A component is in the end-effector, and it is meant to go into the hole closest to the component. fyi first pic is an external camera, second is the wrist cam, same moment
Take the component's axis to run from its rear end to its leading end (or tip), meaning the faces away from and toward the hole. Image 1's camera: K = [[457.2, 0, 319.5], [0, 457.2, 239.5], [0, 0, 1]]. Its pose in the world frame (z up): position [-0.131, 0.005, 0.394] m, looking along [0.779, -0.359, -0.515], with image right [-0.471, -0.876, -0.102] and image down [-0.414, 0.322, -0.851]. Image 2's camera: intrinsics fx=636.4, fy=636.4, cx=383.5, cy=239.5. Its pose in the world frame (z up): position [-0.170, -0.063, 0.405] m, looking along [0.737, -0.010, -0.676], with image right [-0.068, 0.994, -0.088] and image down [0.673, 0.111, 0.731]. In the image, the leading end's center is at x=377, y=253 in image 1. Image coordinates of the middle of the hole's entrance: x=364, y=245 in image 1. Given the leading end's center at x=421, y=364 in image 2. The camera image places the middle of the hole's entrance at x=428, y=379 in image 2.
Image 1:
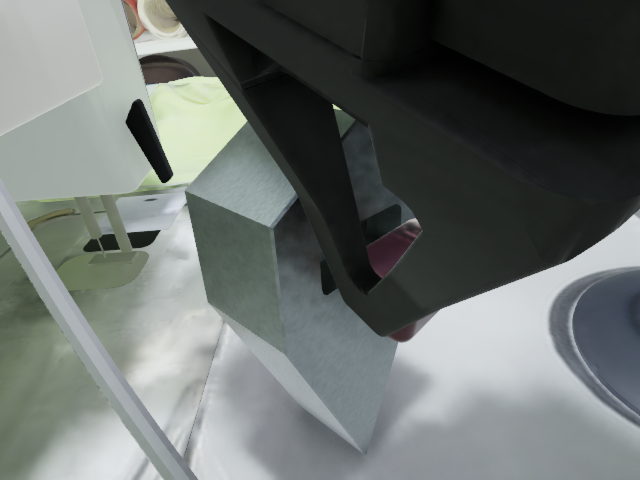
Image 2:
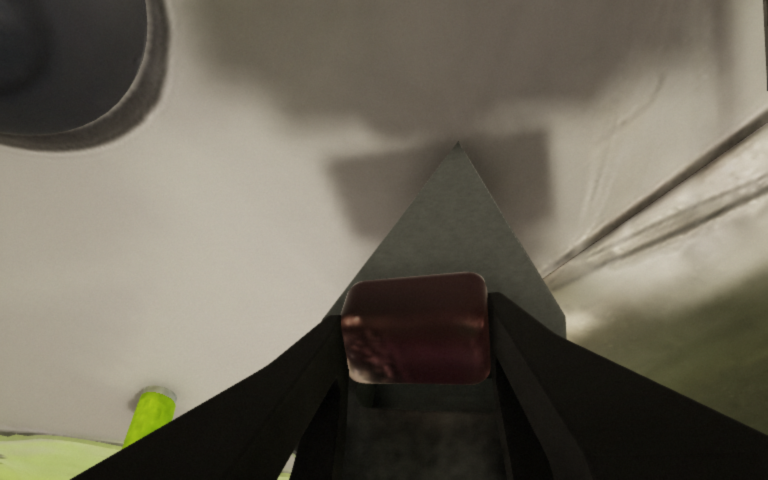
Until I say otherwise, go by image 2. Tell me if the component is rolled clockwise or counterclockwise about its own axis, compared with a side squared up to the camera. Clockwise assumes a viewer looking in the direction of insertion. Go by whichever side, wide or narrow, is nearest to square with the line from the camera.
clockwise

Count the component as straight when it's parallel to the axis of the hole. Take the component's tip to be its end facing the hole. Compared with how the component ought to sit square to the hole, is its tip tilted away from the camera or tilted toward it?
Toward it

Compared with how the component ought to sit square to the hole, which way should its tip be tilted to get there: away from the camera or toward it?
Away from the camera

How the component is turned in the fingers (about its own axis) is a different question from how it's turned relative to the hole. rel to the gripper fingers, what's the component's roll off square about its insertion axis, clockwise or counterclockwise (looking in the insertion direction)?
clockwise

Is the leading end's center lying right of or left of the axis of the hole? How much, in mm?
0.4 mm left

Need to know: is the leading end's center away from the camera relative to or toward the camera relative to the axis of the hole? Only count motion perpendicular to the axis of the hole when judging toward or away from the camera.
away

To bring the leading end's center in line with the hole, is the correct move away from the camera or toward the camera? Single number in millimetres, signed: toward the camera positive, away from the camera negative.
2.1

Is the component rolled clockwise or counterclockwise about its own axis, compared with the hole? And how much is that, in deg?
0°

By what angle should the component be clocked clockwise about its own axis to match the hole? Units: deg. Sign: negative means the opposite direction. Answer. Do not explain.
0
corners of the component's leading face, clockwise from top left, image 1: x=343, y=256, x=414, y=211, x=405, y=251, x=338, y=300
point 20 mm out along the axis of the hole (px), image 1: x=427, y=270
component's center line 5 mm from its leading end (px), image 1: x=392, y=262
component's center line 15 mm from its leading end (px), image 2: x=407, y=317
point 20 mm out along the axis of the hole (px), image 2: x=410, y=330
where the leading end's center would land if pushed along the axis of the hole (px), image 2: x=424, y=373
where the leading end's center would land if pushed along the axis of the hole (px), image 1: x=367, y=249
